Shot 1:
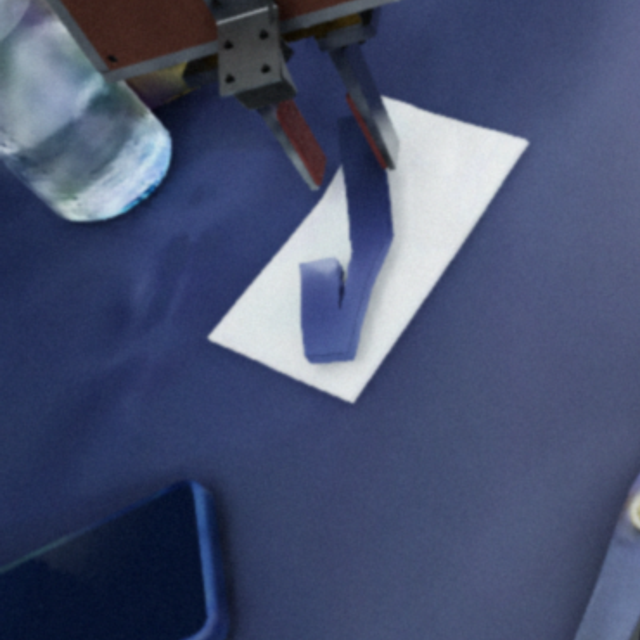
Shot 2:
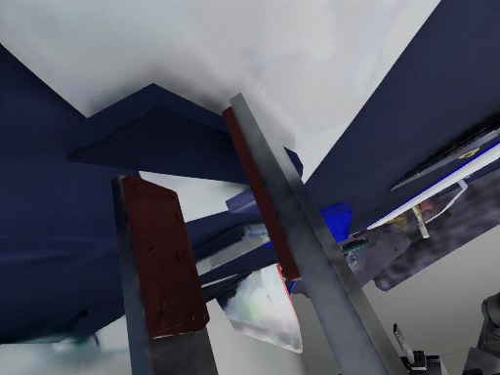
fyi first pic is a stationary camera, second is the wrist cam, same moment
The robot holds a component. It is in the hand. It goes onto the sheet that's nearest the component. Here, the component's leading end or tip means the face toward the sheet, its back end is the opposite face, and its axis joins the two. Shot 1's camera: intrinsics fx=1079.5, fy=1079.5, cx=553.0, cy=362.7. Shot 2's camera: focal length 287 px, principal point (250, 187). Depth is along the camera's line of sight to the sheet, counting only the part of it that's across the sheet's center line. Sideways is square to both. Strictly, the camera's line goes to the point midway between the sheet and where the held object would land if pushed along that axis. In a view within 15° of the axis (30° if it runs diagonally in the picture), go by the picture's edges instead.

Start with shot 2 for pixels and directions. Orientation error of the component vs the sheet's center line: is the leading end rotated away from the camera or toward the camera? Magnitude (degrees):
toward, 1°
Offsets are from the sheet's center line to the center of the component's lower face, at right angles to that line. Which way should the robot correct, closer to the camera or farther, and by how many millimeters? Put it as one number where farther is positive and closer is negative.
-8 mm
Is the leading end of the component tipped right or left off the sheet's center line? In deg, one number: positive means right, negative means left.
-3
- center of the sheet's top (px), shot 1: (368, 231)
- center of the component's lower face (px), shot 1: (354, 233)
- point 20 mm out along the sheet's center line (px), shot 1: (348, 203)
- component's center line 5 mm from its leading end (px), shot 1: (350, 226)
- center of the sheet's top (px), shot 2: (242, 149)
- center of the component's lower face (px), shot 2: (250, 172)
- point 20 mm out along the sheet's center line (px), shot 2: (258, 192)
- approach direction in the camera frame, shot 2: [-0.33, -0.89, 0.32]
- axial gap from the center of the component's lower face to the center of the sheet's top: 8 mm
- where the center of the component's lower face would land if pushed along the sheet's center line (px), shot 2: (244, 157)
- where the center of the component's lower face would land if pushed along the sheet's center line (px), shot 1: (362, 243)
